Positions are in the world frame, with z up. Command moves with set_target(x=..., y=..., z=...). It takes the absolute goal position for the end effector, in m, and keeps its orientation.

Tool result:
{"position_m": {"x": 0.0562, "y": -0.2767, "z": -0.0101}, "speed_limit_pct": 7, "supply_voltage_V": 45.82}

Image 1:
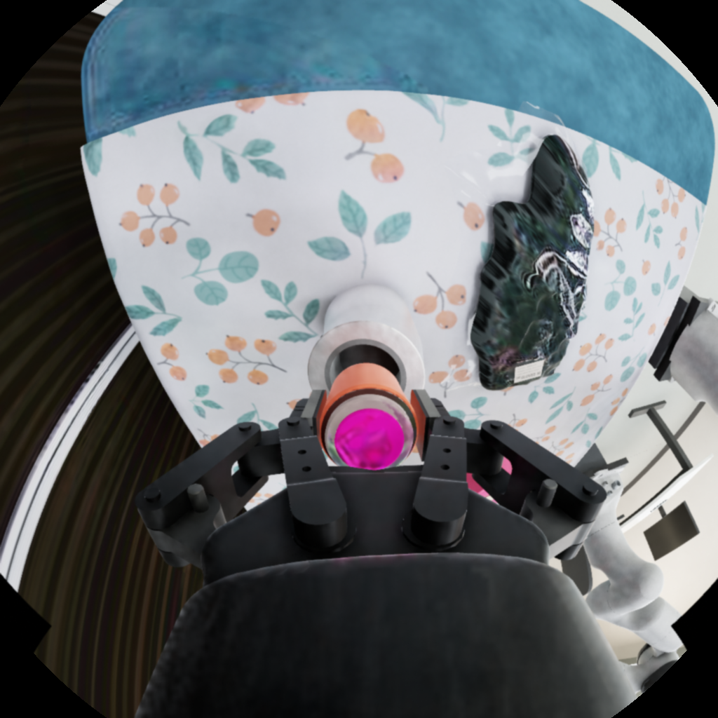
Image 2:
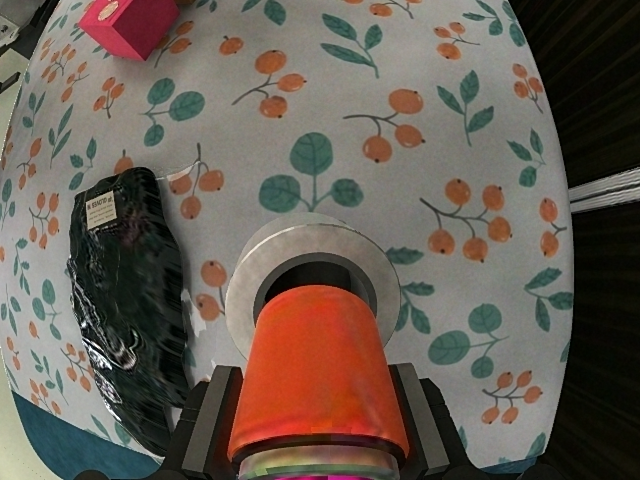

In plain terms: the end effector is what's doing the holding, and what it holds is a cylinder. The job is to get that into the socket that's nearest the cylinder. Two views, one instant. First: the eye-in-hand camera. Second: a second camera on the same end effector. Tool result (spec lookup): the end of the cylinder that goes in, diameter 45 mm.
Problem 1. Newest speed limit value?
7%
